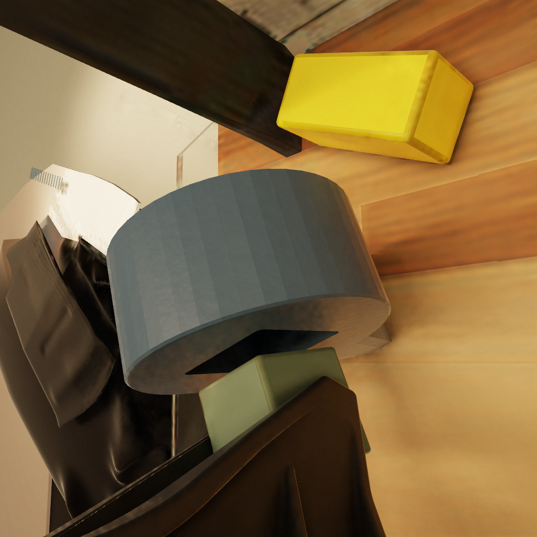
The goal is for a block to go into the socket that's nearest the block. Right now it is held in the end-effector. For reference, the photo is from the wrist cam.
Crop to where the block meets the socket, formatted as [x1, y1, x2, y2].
[170, 250, 450, 530]
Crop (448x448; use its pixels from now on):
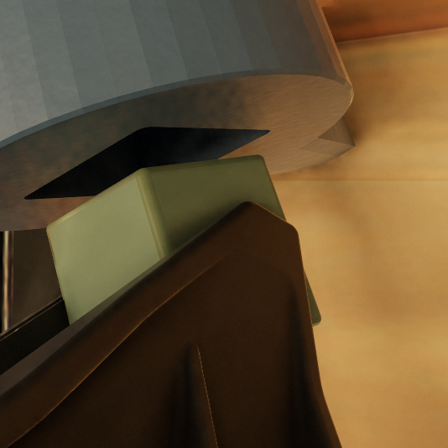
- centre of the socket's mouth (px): [148, 164]
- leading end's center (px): [153, 188]
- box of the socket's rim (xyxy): [18, 126, 274, 200]
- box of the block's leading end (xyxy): [40, 151, 266, 225]
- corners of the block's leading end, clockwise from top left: [40, 225], [139, 166], [266, 151], [163, 205]
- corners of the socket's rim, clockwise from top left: [18, 200], [143, 126], [274, 129], [151, 192]
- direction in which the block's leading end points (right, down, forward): [-0.29, -0.89, 0.36]

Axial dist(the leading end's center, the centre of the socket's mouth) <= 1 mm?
no
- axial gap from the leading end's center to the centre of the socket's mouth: 4 mm
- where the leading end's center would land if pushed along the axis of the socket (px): [147, 167]

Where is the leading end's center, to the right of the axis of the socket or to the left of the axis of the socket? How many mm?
0 mm

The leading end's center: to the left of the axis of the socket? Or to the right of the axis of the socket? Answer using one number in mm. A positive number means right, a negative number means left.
0

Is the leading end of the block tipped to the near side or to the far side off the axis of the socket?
near side

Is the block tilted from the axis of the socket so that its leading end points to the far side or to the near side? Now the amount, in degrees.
2 degrees to the near side

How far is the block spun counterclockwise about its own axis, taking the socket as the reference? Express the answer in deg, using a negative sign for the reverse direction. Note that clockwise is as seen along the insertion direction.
+5

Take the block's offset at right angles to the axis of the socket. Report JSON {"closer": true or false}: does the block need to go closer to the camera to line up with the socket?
{"closer": true}

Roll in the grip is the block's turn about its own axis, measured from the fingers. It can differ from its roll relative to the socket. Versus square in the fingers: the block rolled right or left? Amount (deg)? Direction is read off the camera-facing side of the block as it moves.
4 degrees left

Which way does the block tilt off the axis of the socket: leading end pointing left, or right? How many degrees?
2 degrees left

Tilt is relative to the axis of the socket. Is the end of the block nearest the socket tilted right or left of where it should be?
left
